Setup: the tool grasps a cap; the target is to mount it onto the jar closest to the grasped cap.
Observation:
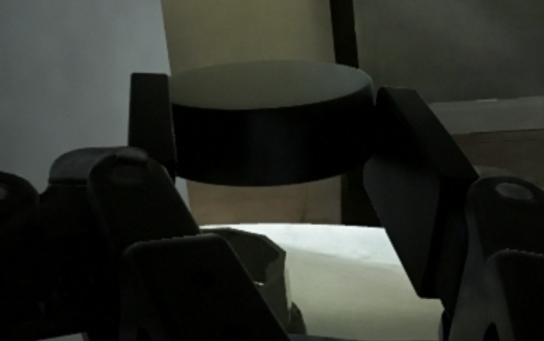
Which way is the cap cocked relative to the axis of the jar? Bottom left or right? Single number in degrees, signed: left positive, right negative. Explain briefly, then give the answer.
Bottom at (262, 151)
10 mm back along its center line: (259, 103)
If it were straight, that would be at (256, 103)
The difference has a component of 2.7 px right
At about 5.03 px/mm, that's 2.7 / 5.03 = 0.5 mm
Its tail end leans asin(0.5 / 10) = 3° that way, so its bottom points left
Answer: 3
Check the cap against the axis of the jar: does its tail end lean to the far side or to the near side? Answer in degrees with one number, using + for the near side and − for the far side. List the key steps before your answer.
If it were straight, the cap would be seen about 71° from end-on
It's seen about 73° from end-on
Its tail end leans 73 - 71 = 2° to the far side, so its bottom points to the near side
Answer: -2
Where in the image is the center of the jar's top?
(194, 266)
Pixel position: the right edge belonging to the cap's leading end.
(373, 143)
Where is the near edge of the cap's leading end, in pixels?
(273, 188)
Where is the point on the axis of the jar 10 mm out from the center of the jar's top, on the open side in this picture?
(188, 220)
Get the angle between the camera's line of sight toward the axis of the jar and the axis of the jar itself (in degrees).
65
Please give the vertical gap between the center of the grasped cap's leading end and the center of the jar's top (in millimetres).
23.3
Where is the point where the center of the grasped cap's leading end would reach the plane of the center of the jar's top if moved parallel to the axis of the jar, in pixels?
(275, 258)
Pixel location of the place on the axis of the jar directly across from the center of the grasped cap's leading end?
(179, 159)
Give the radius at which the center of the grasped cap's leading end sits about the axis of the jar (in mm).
16.8
